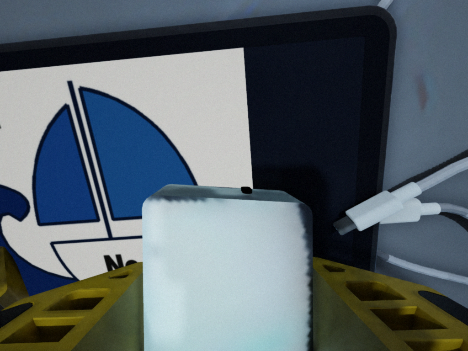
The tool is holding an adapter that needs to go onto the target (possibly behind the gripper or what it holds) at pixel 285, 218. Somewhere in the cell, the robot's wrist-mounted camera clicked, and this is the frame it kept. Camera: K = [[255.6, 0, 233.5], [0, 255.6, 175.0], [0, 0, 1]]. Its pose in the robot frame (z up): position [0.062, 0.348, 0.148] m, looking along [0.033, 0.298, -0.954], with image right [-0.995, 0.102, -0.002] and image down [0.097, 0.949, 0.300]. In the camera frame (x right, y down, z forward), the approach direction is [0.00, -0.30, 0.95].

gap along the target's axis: 17.9 mm
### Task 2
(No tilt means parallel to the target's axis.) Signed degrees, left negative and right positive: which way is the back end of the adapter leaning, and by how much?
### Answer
+6.2°
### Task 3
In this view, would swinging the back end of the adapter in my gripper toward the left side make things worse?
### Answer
No
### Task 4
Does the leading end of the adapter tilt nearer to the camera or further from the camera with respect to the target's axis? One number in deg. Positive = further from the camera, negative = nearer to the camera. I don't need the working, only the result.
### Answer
11.0
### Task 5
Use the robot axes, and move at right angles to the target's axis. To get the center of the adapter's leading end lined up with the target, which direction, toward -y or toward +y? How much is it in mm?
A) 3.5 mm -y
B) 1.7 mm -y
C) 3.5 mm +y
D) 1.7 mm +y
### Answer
A
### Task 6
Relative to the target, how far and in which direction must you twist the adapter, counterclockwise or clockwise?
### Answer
Twist it 6.8° counterclockwise.
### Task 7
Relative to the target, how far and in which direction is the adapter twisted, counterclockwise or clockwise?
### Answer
It's twisted 6.8° clockwise.
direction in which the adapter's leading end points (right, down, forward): [-0.07, -0.10, 0.99]
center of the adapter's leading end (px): (227,254)
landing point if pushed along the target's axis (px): (228,231)
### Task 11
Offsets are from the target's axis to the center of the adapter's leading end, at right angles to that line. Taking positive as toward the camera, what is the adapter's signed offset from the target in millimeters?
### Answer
-1.5 mm
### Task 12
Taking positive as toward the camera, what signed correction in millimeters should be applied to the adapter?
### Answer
+1.5 mm
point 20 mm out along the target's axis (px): (295,243)
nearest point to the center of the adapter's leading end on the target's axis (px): (294,240)
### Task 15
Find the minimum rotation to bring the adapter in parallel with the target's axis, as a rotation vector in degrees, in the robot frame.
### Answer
[-11, 5, 0]
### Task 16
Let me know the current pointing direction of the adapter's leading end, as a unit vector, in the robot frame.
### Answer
[0.09, 0.20, -0.98]
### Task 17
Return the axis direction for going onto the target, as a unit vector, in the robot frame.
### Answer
[0.00, 0.00, -1.00]
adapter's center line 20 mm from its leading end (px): (230,279)
